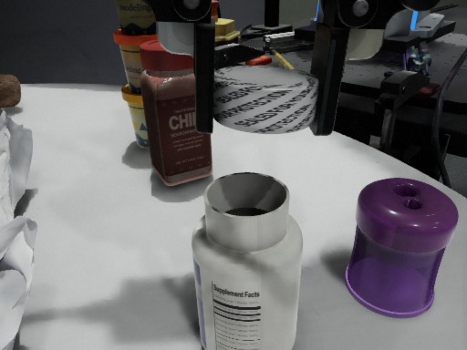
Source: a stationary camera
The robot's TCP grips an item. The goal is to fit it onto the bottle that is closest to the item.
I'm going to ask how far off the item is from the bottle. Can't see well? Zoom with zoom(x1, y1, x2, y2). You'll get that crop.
zoom(130, 20, 390, 280)
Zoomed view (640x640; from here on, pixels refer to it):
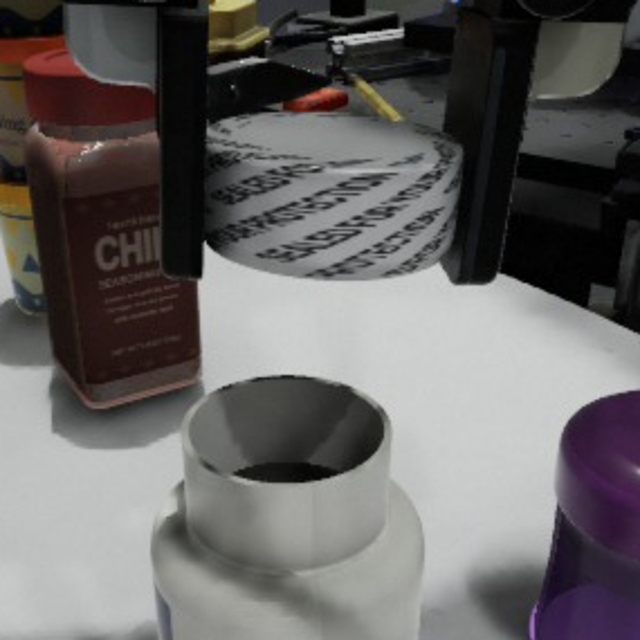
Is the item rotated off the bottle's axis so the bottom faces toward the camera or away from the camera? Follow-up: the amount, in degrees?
Toward, 3°
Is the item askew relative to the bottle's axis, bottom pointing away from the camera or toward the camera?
Toward
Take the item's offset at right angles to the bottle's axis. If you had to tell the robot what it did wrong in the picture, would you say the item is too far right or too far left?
I'd say it's too far right.
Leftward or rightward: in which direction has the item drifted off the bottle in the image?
Rightward
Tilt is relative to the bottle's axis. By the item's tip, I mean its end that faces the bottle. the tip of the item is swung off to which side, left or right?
left
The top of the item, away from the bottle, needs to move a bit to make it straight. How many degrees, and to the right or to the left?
3° to the left
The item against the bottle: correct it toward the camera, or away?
toward the camera
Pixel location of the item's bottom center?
[324, 239]
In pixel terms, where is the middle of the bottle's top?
[286, 426]
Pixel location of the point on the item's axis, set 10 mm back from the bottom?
[328, 176]
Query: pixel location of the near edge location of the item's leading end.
[327, 282]
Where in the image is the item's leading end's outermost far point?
[322, 204]
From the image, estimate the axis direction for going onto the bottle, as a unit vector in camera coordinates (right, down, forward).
[0.02, 0.87, 0.49]
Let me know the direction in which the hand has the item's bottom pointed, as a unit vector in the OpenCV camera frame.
[-0.04, 0.89, 0.44]
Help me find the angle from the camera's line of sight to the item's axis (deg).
72°
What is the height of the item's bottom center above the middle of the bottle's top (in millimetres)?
26.1 mm
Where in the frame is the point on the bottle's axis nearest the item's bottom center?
[284, 274]
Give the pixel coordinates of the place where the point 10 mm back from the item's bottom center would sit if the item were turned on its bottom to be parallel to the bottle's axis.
[325, 177]
